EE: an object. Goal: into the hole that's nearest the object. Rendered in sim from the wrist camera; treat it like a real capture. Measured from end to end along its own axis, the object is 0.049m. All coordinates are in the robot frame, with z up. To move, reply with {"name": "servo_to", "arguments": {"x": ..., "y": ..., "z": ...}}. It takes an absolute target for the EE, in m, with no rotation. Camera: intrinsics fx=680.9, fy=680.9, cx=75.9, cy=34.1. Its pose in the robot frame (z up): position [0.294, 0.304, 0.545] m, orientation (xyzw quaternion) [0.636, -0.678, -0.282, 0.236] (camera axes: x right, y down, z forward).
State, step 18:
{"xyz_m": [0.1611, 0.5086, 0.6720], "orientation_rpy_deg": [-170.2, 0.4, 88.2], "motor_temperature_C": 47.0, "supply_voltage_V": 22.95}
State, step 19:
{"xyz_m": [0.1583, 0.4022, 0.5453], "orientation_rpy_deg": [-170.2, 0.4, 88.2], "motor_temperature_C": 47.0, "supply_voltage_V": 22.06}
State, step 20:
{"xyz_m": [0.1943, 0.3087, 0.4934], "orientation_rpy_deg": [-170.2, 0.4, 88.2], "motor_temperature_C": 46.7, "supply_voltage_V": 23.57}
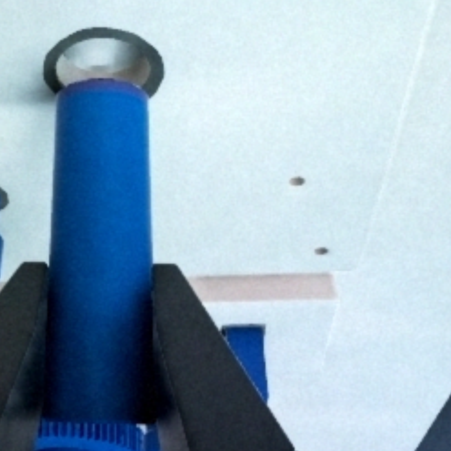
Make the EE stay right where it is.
{"name": "servo_to", "arguments": {"x": 0.1943, "y": 0.3087, "z": 0.4934}}
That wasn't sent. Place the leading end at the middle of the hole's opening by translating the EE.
{"name": "servo_to", "arguments": {"x": 0.1941, "y": 0.3086, "z": 0.4874}}
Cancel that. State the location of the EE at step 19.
[0.1583, 0.4022, 0.5453]
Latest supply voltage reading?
23.57 V
